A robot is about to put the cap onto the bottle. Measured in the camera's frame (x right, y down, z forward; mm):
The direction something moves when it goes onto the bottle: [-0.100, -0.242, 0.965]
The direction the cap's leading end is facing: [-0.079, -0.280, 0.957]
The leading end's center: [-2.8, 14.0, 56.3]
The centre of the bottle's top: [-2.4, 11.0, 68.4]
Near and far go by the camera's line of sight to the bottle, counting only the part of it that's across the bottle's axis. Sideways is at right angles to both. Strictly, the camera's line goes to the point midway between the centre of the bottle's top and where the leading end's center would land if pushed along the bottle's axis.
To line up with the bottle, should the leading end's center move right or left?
right

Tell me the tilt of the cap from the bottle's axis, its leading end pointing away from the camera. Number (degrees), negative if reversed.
-2

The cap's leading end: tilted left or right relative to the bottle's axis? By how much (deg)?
1 degree right
